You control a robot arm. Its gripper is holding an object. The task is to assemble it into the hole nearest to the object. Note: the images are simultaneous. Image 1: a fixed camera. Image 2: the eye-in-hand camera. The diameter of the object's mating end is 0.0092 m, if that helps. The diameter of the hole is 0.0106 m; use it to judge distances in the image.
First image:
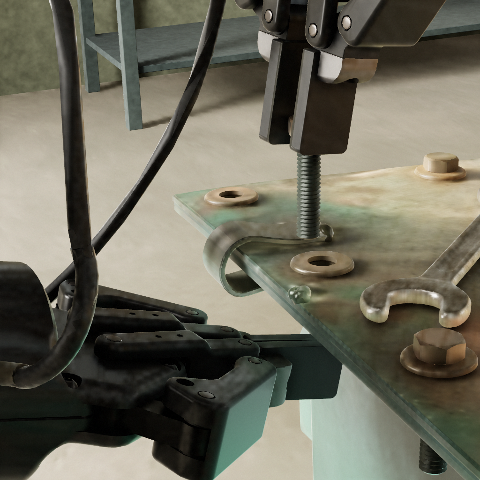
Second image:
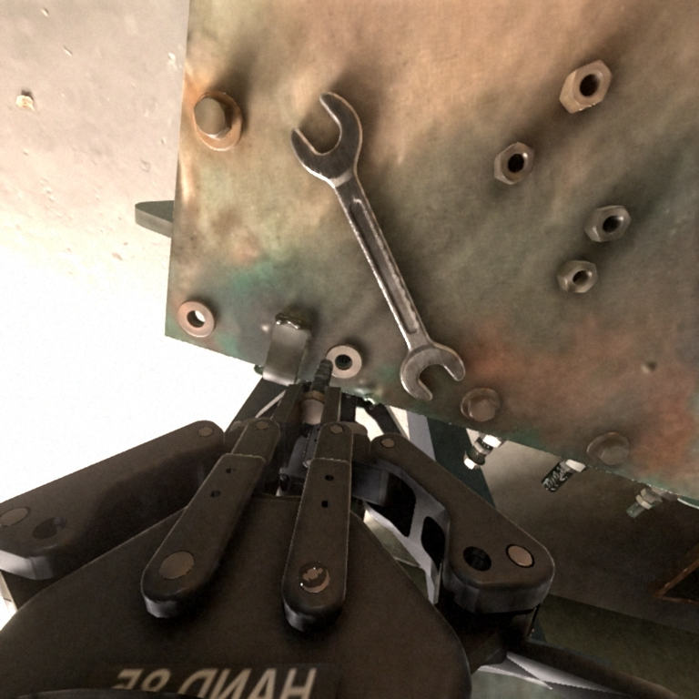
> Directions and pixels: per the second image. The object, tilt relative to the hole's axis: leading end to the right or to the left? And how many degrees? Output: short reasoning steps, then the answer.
Leading end at (326,365)
30 mm back along its center line: (318,392)
If it were straight, that would be at (317,391)
The difference has a component of 1.0 px to the right
At about 1.95 px/mm, that's 1.0 / 1.95 = 0.5 mm
Its rear end leans asin(0.5 / 30) = 1° that way, so its leading end points to the left
Answer: 1° left
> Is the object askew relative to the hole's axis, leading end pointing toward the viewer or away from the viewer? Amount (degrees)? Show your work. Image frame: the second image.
Leading end at (326,365)
30 mm back along its center line: (318,392)
If it were straight, that would be at (317,391)
The difference has a component of 0.8 px away from the viewer
At about 1.65 px/mm, that's 0.8 / 1.65 = 0.5 mm
Its rear end leans asin(0.5 / 30) = 1° that way, so its leading end points toward the viewer
Answer: 1° toward
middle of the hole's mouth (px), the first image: (322,261)
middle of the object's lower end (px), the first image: (308,236)
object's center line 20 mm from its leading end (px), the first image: (308,186)
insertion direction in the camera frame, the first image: [0.00, 0.94, 0.33]
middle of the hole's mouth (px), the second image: (343,362)
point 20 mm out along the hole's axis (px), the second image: (339,378)
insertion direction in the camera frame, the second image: [0.09, -0.41, 0.91]
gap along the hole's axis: 7.0 mm
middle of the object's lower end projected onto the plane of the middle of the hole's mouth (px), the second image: (327,360)
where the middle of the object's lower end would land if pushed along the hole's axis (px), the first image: (308,253)
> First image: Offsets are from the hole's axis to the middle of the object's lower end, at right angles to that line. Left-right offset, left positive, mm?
5.4 mm
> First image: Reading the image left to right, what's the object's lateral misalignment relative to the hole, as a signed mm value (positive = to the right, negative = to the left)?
-5.4 mm
